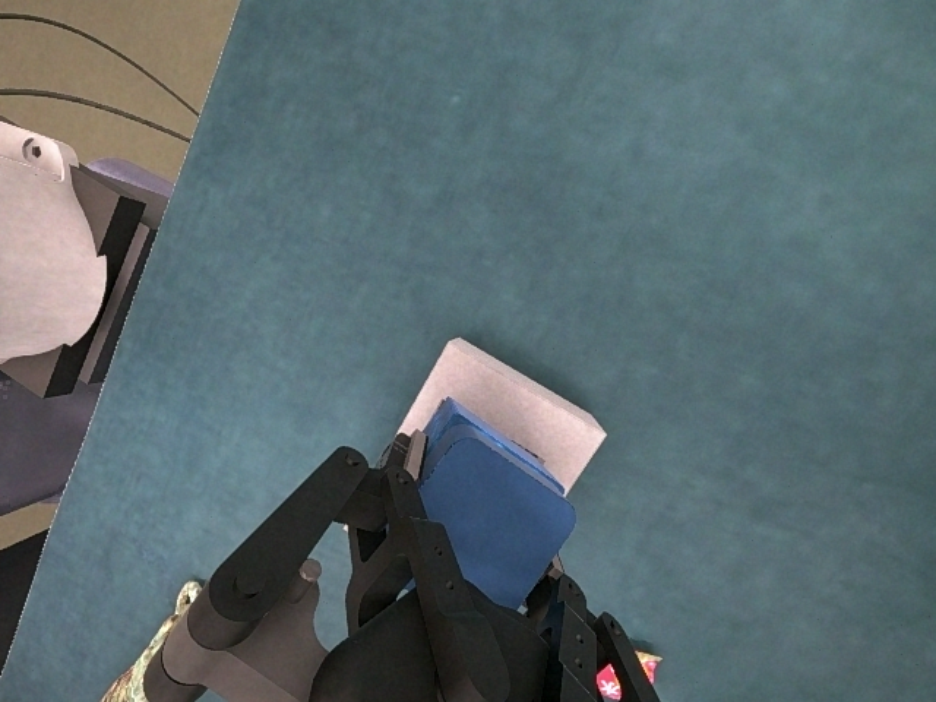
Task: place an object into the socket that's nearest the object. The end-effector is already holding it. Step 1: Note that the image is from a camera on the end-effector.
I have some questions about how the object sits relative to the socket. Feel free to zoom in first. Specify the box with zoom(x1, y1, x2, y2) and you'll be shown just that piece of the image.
zoom(300, 350, 620, 670)
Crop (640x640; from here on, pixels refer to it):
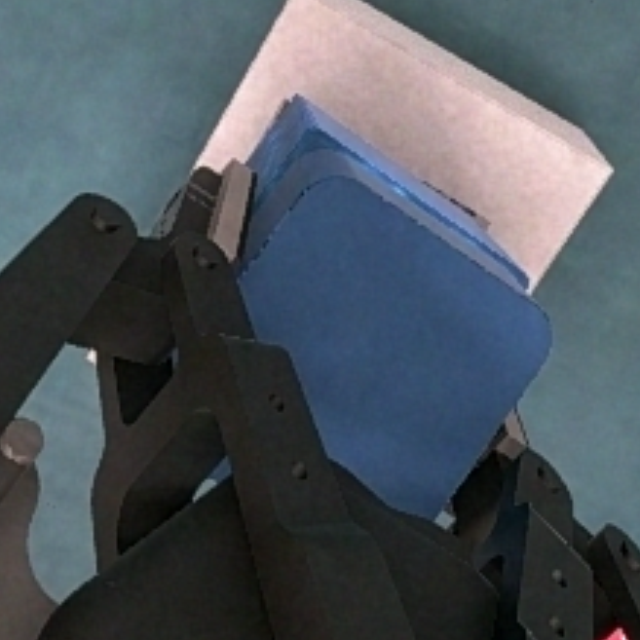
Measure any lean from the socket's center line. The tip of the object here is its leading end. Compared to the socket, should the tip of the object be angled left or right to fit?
Right.
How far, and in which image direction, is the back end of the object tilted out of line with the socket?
15° to the right
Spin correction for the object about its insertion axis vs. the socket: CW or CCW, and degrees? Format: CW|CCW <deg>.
CCW 7
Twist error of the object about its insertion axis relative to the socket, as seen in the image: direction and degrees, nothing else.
clockwise 7°
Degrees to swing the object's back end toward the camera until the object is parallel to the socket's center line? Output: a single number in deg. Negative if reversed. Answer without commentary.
-7
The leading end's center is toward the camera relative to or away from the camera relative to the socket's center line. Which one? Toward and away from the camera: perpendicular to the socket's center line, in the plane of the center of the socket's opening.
Toward
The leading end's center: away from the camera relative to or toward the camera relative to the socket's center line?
Toward
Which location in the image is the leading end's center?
(320, 253)
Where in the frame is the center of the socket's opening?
(327, 255)
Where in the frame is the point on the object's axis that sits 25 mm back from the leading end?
(334, 297)
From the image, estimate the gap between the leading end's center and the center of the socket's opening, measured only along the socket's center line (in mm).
15.7
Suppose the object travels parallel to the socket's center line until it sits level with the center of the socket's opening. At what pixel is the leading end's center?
(328, 228)
